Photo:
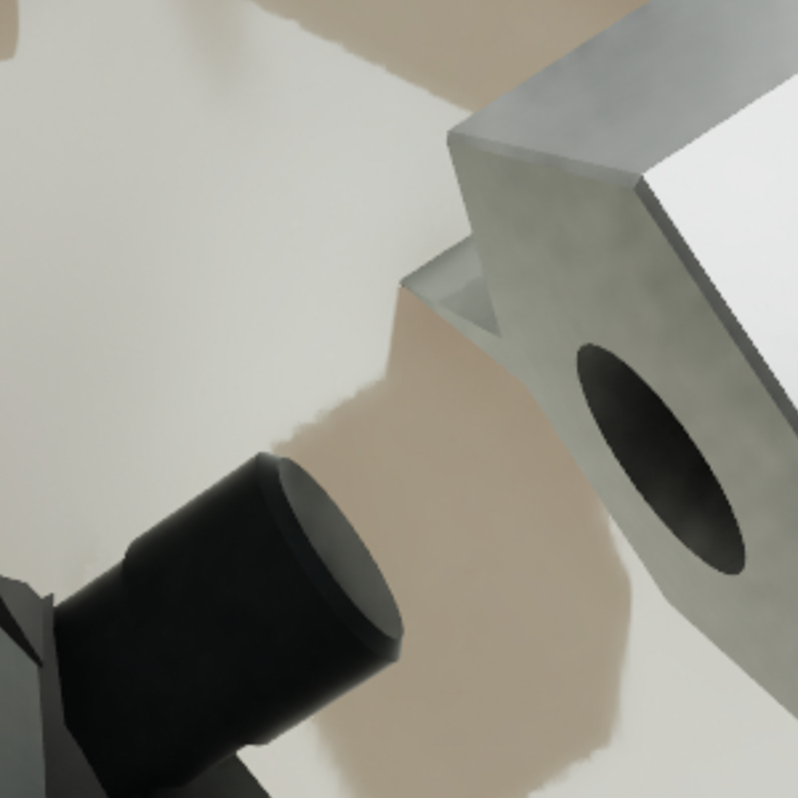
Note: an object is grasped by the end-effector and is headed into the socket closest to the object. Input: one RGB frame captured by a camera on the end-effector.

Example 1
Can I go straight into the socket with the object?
Not yet. Tilt the object's back end 10° toward the camera, pivoting on its leading end. Shift the object 7.2 mm down in the image and 8.9 mm away from the camera. Then push it straight in.

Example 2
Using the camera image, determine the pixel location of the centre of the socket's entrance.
(655, 460)

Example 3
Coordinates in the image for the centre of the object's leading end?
(342, 547)

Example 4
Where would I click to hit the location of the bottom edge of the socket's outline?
(733, 575)

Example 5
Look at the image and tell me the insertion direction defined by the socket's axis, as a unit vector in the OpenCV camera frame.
[0.84, -0.54, 0.01]

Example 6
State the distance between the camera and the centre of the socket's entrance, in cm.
8.5 cm

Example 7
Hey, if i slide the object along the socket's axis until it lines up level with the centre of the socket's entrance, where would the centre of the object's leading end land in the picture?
(629, 360)

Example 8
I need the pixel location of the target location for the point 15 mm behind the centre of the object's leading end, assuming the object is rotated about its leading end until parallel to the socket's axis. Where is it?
(160, 664)

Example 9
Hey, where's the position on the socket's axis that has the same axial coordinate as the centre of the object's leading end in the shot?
(398, 627)
